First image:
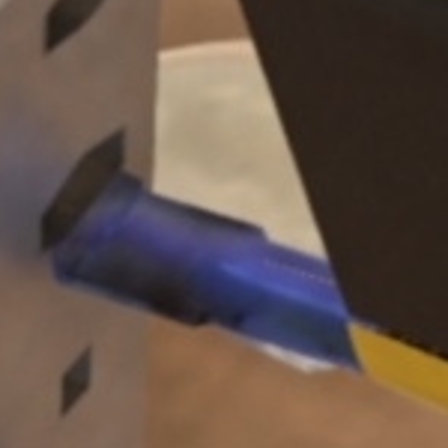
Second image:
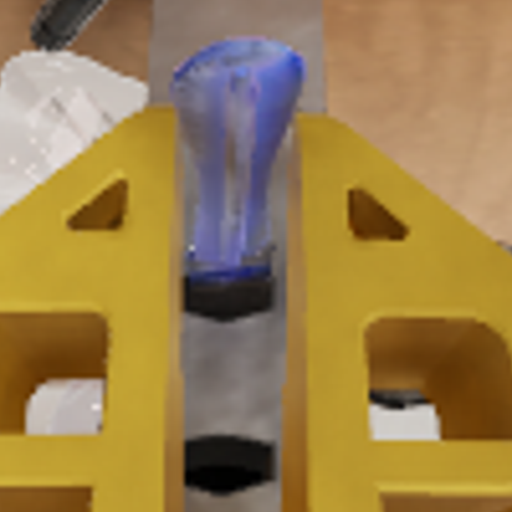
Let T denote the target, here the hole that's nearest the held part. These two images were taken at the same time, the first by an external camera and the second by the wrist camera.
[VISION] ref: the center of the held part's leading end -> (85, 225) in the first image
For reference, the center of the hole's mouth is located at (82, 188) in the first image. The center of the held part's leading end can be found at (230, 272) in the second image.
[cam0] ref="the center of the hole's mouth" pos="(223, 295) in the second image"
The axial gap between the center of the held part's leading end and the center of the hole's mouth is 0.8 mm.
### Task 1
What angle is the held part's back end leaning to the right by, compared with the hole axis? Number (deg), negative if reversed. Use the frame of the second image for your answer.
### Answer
0
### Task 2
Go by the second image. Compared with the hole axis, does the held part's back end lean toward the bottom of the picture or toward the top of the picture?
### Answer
down
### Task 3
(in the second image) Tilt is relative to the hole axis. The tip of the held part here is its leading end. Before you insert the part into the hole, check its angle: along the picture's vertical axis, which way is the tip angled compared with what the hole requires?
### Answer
Up
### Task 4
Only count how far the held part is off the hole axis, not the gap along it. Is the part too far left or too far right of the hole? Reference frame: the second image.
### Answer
right
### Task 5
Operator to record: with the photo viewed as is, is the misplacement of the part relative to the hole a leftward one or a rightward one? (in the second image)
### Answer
Rightward
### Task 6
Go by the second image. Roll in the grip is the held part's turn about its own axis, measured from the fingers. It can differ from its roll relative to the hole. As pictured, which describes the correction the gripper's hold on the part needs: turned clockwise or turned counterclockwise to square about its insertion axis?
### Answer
It needs to be turned clockwise.
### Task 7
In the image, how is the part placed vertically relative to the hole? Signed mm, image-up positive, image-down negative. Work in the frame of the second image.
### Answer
+2.9 mm
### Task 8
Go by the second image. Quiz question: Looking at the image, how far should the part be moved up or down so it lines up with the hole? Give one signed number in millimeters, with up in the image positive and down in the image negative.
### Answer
-2.9 mm
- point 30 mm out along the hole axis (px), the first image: (411, 317)
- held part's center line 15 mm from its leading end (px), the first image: (248, 281)
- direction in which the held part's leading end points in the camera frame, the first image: [-0.86, -0.28, 0.42]
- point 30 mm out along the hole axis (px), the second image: (225, 233)
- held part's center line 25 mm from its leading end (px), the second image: (232, 230)
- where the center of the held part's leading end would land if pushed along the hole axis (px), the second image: (230, 274)
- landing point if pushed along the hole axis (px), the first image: (76, 221)
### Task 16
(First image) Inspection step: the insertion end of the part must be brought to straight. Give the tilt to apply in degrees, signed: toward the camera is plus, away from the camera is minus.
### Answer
2°
